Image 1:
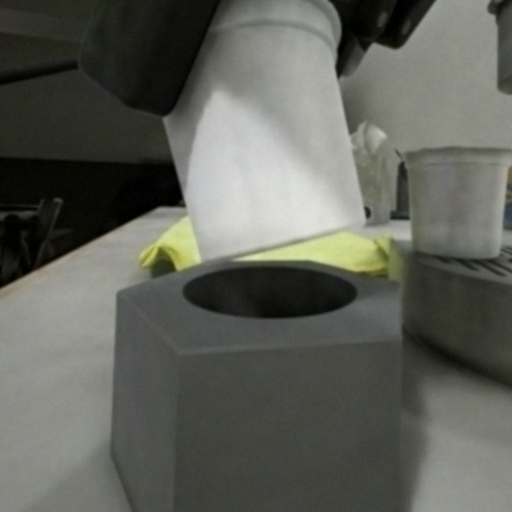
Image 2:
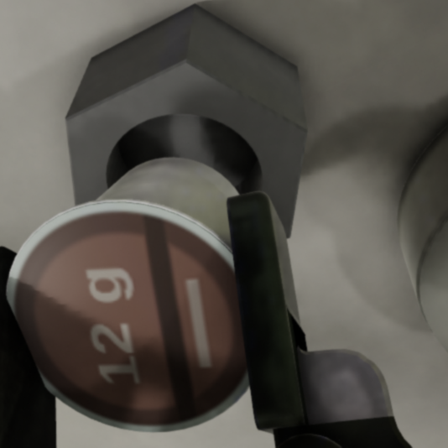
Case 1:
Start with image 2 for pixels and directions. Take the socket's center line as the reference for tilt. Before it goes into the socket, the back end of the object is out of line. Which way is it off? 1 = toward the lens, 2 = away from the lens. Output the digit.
1
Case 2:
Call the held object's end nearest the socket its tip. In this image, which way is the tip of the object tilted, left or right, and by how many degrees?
Right, 8 degrees
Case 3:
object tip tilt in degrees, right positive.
8
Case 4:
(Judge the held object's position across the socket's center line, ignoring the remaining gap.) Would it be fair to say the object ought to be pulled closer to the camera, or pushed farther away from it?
pulled
